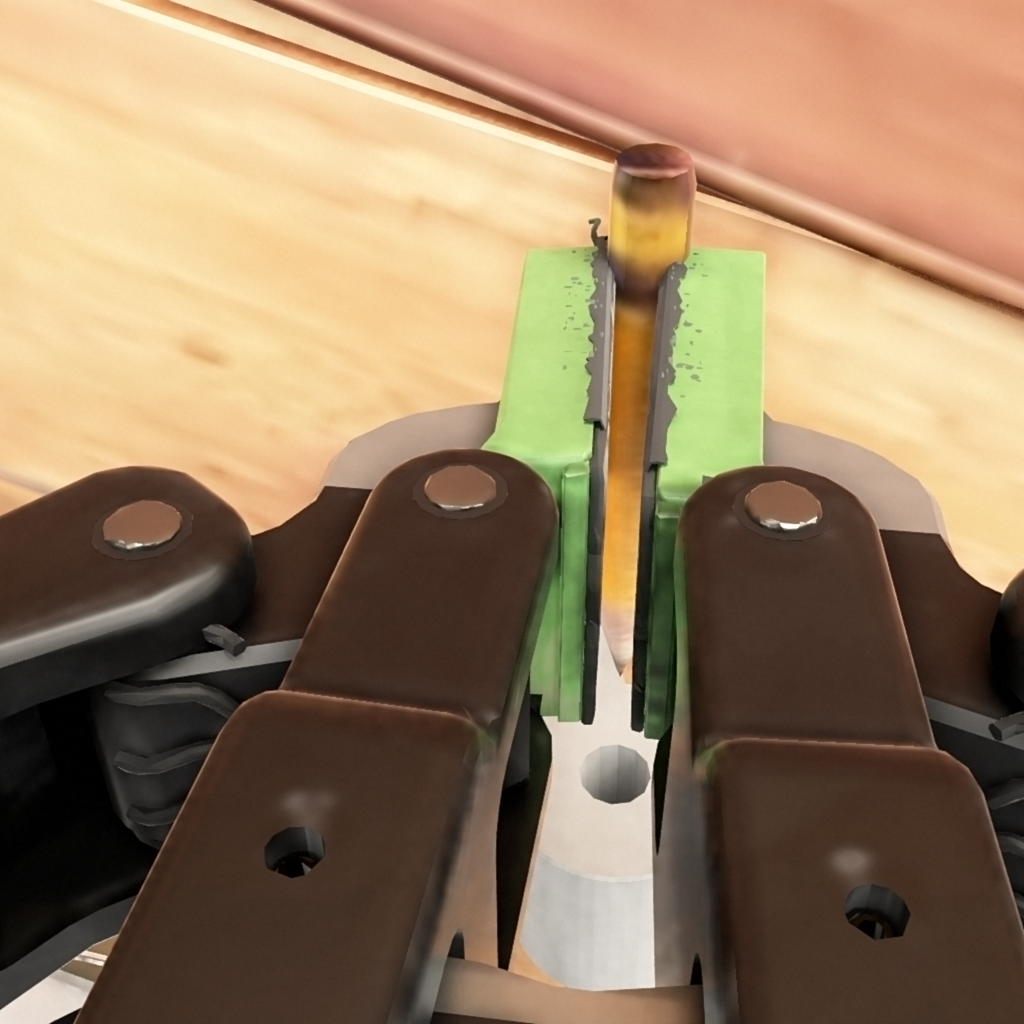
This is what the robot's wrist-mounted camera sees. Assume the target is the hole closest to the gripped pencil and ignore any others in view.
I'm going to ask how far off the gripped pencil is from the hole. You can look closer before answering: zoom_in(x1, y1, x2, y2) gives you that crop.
zoom_in(400, 520, 770, 890)
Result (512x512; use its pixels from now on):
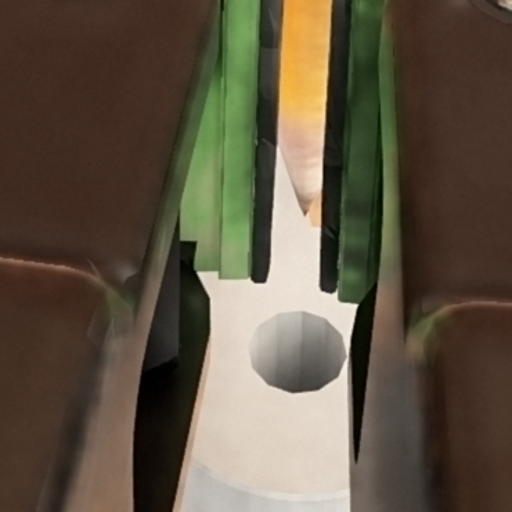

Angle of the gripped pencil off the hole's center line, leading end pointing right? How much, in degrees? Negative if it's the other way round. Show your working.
Leading end at (304, 217)
20 mm back along its center line: (314, 57)
If it were straight, that would be at (310, 60)
The difference has a component of 3.9 px right
At about 12.64 px/mm, that's 3.9 / 12.64 = 0.3 mm
Its rear end leans asin(0.3 / 20) = 1° that way, so its leading end points left
=> -1

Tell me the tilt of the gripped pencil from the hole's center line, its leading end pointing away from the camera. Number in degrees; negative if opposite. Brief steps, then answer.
If it were straight, the gripped pencil would be seen about 38° from end-on
It's seen about 39° from end-on
Its rear end leans 39 - 38 = 1° farther from the camera, so its leading end points closer to the camera
=> -1

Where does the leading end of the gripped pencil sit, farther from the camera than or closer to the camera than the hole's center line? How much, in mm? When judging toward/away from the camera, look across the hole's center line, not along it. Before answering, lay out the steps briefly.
Leading end at (304, 217), hole at (297, 351)
Gap along the axis ≈ 9.6 mm
Pushed straight in, it lands at (302, 282)
Its miss has a component of 68.8 px farther from the camera
Scale that way ≈ 9.28 px/mm
Offset = 68.8 / 9.28 = 7.4 mm
=> farther, 7.4 mm

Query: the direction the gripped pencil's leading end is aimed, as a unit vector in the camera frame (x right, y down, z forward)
[0.02, 0.73, 0.69]

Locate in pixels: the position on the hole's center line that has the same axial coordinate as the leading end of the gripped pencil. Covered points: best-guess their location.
(299, 286)
